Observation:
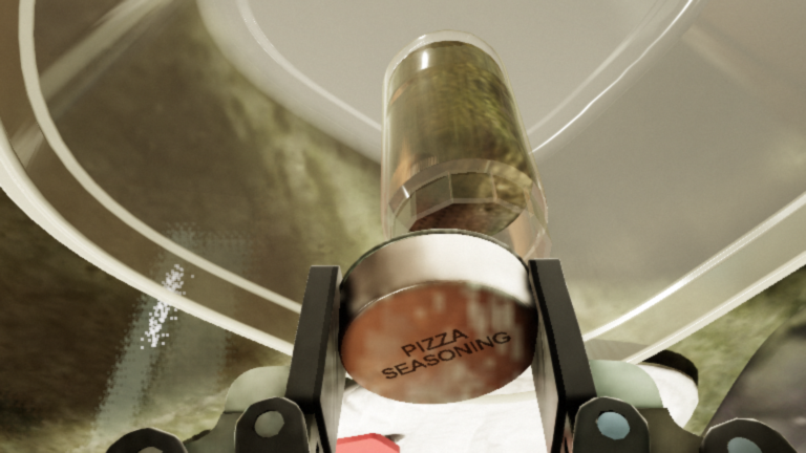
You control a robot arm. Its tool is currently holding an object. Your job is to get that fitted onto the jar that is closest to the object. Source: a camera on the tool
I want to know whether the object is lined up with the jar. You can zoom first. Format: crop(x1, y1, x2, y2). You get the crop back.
crop(210, 3, 660, 453)
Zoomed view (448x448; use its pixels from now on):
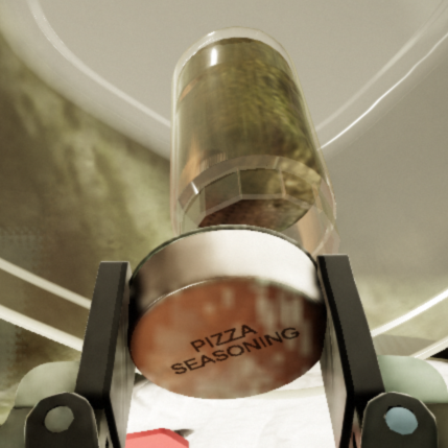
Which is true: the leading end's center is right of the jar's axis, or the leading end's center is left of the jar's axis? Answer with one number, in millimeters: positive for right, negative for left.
-9
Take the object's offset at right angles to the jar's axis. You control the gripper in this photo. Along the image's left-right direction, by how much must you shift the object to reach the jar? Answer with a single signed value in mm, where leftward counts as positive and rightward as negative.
-9 mm
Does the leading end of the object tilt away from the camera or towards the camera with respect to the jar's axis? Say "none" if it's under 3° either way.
none
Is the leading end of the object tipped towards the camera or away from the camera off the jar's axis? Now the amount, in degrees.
1° towards
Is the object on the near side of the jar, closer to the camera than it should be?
No
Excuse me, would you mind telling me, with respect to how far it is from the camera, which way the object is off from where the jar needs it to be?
Too far from the camera
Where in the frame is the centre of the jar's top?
[259, 256]
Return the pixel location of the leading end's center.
[224, 294]
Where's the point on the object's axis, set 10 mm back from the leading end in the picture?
[227, 328]
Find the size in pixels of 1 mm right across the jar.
4.3
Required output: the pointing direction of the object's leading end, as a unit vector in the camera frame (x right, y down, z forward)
[-0.04, -0.67, 0.74]
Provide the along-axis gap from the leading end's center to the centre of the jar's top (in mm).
7
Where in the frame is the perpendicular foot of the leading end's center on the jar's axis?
[262, 277]
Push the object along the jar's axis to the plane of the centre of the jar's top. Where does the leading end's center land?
[222, 273]
